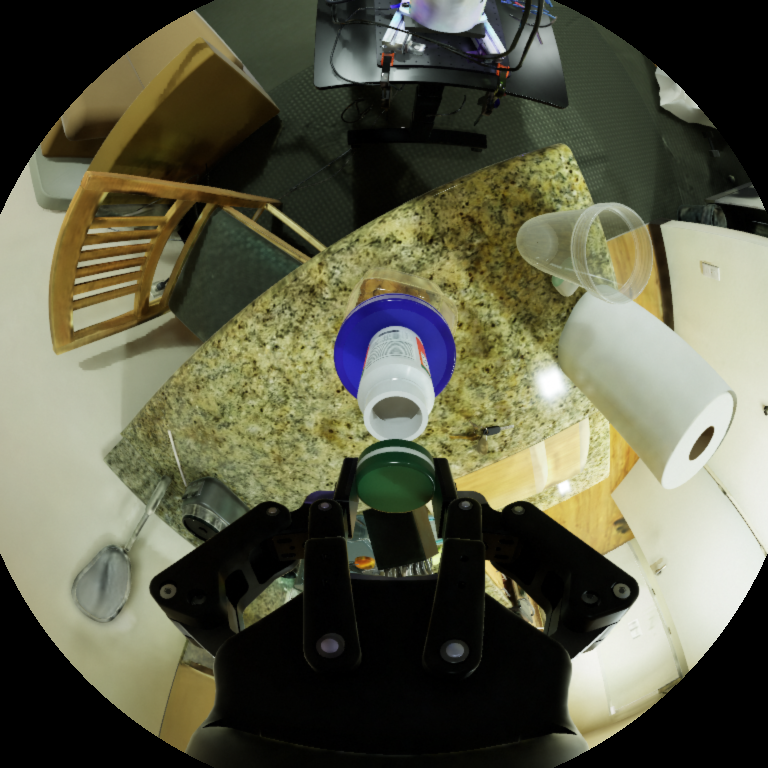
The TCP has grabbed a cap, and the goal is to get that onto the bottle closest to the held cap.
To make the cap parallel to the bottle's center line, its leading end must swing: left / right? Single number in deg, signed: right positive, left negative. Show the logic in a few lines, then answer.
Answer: Leading end at [395, 467]
10 mm back along its center line: [395, 483]
If it were straight, that would be at [395, 482]
The difference has a component of 0.2 px left
At about 2.13 px/mm, that's 0.2 / 2.13 = 0.1 mm
Its back end leans asin(0.1 / 10) = 1° that way, so its leading end points right
Answer: -1

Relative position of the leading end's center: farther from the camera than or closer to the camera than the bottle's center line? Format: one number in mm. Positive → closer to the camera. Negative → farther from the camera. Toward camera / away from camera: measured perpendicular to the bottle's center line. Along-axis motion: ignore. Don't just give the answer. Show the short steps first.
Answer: Leading end at [395, 467], bottle at [395, 419]
Gap along the axis ≈ 34.6 mm
Pushed straight on, it lands at [395, 426]
Its miss has a component of 7.2 px farther from the camera
Scale that way ≈ 1.38 px/mm
Offset = 7.2 / 1.38 = 5.2 mm
Answer: -5.2
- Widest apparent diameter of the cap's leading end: 77 px
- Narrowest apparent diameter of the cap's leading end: 53 px
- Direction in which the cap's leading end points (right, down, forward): [0.05, -0.50, 0.87]
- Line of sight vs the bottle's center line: 35 degrees
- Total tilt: 2 degrees
